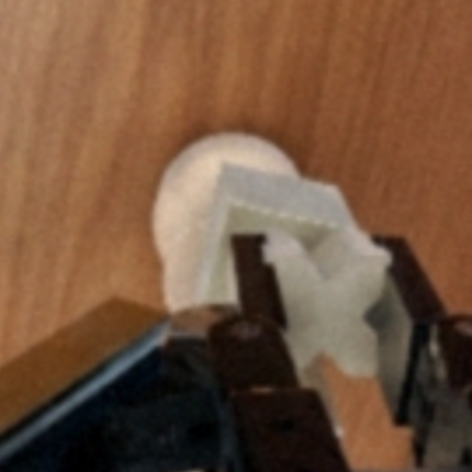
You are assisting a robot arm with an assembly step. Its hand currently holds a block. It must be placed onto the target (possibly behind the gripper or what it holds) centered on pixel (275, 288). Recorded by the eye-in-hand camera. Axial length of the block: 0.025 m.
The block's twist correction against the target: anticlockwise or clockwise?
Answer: The twist correction is clockwise.
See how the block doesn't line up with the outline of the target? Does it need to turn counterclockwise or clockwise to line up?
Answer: clockwise
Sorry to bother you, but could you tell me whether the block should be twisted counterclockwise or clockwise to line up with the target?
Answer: Clockwise
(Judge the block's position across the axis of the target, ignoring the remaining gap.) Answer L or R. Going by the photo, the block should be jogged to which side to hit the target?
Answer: L
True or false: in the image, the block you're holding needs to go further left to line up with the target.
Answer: True
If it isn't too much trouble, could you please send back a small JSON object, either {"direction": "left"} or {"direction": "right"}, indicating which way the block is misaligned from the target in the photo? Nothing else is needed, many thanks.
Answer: {"direction": "right"}
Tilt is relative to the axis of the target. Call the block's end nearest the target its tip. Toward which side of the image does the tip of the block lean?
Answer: Left
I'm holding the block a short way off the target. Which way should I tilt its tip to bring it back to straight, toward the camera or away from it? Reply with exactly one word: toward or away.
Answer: toward
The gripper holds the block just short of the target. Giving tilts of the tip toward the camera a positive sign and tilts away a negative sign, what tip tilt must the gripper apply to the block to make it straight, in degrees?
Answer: +12°
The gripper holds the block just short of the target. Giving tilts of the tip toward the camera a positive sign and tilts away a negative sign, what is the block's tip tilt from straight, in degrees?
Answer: -12°
